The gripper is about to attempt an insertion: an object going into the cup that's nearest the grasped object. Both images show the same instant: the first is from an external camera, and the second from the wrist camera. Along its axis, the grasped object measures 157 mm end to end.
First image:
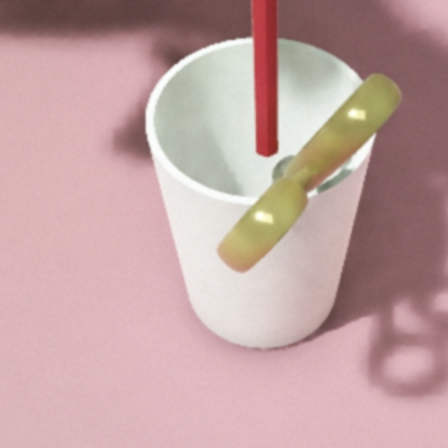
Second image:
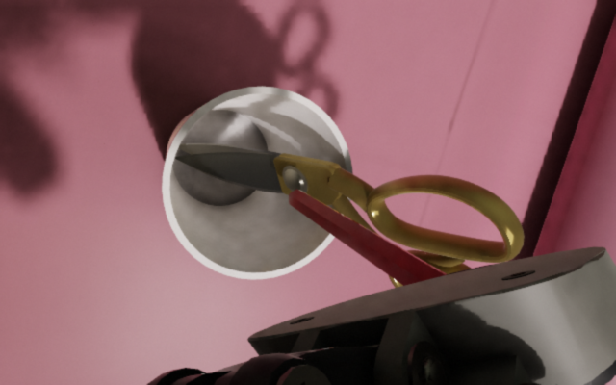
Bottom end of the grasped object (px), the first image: (266, 148)
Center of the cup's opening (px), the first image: (259, 115)
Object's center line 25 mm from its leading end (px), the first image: (266, 97)
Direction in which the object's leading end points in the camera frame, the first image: [0.10, 0.73, 0.68]
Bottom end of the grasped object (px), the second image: (297, 198)
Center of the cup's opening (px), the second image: (262, 185)
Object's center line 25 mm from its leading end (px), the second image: (314, 209)
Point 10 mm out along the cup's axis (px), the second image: (268, 189)
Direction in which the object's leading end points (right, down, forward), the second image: [-0.29, -0.16, 0.94]
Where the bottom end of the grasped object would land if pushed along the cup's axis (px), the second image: (297, 198)
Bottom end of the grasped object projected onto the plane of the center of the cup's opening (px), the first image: (266, 149)
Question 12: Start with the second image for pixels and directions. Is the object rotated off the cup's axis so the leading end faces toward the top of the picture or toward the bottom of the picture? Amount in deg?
0°
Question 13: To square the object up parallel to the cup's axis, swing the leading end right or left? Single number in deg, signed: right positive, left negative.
-1
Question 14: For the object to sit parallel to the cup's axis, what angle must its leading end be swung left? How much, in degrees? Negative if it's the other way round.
+1
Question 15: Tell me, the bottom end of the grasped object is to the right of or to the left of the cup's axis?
Right
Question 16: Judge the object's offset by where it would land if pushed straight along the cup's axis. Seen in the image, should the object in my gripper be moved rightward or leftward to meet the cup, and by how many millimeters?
Leftward, 15 mm
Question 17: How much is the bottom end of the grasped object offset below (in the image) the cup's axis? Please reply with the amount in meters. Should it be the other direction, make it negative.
+0.007
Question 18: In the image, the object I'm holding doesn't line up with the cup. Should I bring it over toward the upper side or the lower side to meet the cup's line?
upper
